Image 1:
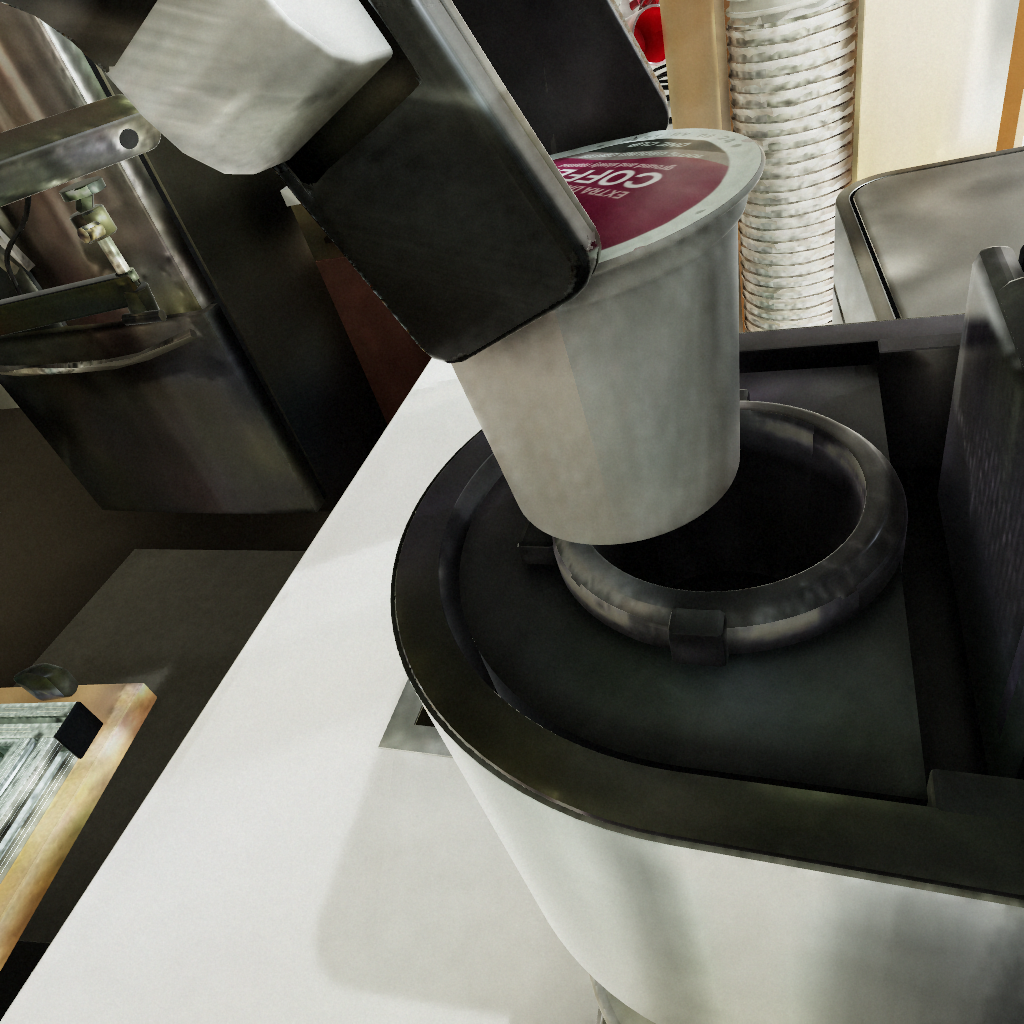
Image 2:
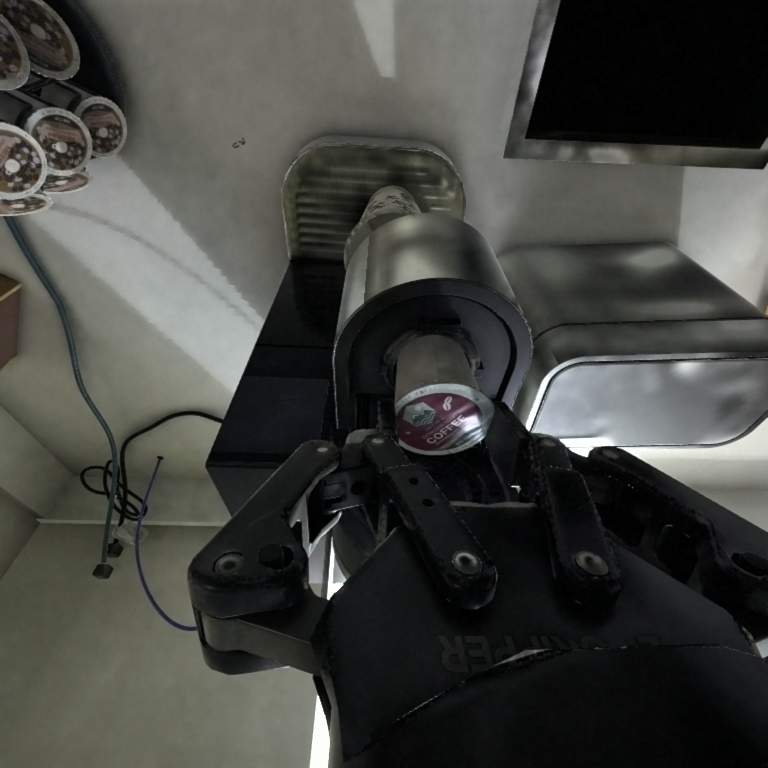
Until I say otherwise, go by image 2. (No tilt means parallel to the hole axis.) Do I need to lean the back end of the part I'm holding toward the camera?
No.

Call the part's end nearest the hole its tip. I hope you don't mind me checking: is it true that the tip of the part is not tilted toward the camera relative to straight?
Yes

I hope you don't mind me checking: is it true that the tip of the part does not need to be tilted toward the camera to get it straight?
No

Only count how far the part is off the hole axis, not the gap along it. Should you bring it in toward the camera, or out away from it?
Out away from it

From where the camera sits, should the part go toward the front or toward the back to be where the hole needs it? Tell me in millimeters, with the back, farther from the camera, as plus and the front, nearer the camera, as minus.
+14.1 mm

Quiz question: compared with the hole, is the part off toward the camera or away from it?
Toward it
